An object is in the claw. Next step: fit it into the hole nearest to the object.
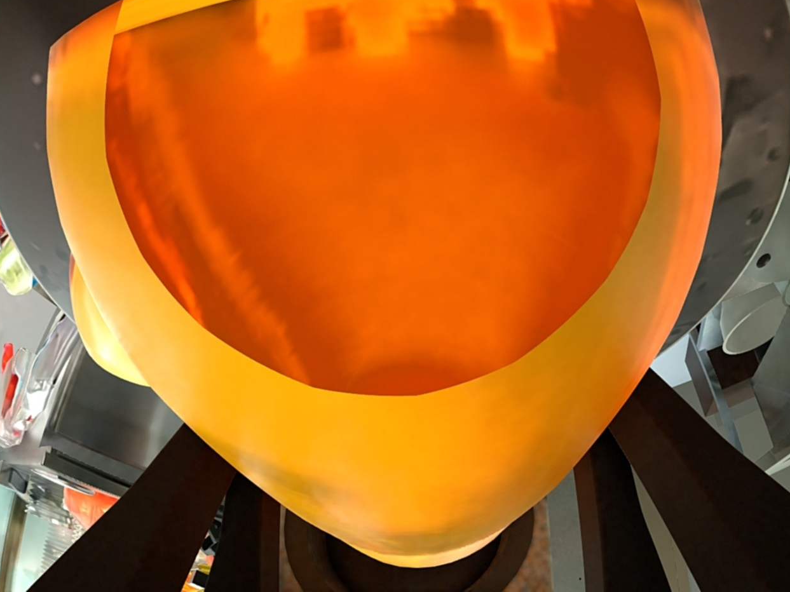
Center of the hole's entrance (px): [406, 523]
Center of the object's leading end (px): [427, 480]
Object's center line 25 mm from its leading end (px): [423, 430]
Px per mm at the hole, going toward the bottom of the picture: 3.9
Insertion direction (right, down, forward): [0.12, 0.64, 0.76]
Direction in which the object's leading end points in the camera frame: [0.09, 0.74, 0.66]
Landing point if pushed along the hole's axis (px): [429, 487]
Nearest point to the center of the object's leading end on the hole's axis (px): [402, 518]
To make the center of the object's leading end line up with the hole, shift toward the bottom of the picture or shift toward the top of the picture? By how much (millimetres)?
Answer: 9.1 mm down
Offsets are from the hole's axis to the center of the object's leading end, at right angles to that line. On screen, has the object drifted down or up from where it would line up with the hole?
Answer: Up
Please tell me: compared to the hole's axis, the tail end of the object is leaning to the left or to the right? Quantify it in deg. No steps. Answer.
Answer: 1° right
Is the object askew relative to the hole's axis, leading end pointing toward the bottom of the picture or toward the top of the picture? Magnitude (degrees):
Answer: 8° down
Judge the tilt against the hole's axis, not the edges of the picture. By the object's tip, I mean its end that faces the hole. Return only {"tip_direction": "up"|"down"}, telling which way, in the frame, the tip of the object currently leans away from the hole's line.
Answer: {"tip_direction": "down"}
